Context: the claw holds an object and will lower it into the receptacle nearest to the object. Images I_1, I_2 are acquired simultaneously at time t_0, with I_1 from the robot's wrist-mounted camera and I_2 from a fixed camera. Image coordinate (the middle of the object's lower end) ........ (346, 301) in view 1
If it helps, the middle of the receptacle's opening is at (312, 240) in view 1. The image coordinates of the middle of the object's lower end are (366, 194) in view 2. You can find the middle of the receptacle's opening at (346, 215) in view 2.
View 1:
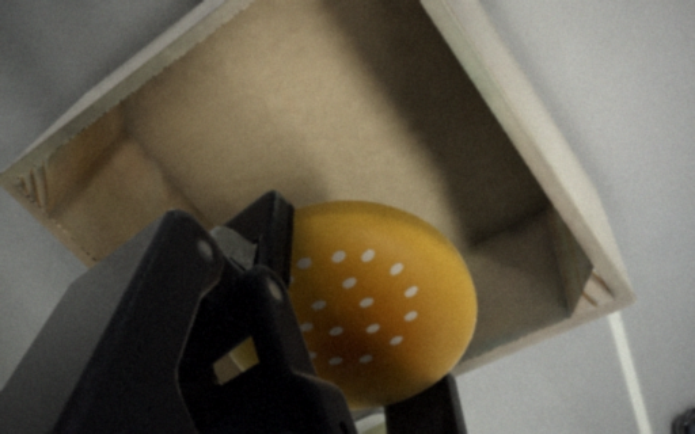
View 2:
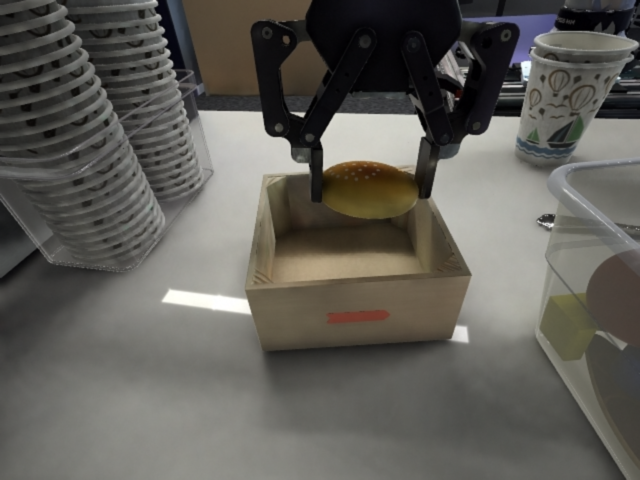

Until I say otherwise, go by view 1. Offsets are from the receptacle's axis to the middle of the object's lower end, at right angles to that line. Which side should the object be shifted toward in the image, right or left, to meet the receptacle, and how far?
Left, 13.2 mm

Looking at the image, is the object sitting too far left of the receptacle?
No
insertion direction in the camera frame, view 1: [0.12, -0.54, 0.83]
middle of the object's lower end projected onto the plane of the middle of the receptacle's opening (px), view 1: (352, 270)
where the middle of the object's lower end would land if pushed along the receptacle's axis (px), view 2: (366, 210)
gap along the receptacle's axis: 1.40 cm
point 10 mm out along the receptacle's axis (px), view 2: (346, 203)
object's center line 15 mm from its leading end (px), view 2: (368, 174)

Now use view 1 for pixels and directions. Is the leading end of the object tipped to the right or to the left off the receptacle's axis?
left

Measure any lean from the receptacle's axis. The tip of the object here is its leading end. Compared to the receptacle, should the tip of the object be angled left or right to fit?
Right.
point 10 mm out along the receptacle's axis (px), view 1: (306, 261)
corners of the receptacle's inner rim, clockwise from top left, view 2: (267, 176), (411, 166), (462, 271), (251, 284)

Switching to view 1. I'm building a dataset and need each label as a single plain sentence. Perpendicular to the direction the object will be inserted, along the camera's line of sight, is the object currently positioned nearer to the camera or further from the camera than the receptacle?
It is positioned further from the camera.

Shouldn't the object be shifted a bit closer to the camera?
Yes
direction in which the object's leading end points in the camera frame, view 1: [0.00, -0.56, 0.83]

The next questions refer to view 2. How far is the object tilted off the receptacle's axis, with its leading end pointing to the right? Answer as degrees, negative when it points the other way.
-4

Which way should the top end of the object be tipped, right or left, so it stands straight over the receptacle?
It should be tipped left.
